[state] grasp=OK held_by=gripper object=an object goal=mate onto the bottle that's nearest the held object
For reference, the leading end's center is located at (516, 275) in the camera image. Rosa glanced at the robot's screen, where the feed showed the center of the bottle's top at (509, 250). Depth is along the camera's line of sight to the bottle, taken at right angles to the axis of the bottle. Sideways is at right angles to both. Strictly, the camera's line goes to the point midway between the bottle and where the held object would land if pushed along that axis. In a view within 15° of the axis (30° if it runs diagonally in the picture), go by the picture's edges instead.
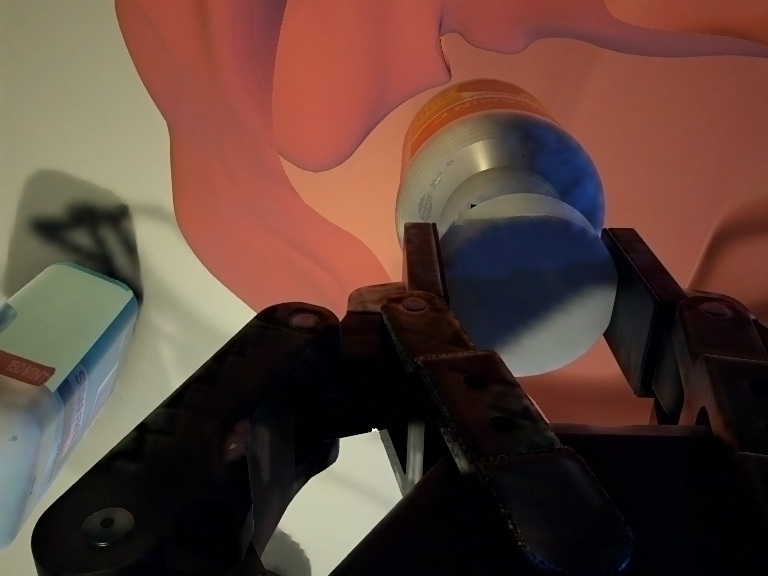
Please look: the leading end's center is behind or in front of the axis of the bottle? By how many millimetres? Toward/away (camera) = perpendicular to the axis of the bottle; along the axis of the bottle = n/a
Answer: 1.9 mm behind
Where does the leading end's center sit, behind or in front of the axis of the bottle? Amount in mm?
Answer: 1.9 mm behind
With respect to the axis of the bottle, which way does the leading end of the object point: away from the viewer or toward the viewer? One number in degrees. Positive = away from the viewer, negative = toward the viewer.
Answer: -5
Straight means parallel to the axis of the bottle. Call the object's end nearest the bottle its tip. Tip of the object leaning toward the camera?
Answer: Yes
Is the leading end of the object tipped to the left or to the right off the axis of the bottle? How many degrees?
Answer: 1° left
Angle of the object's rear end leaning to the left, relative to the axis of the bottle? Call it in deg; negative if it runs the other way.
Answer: -1
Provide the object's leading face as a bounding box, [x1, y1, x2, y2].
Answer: [429, 193, 603, 348]
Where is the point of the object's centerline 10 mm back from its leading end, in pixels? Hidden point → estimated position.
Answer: (524, 296)
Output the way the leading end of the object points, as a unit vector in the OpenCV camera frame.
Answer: [-0.01, -0.47, 0.88]
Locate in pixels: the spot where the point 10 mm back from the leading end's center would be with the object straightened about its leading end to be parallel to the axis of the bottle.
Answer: (522, 293)
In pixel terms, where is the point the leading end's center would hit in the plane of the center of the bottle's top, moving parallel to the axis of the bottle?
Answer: (510, 257)
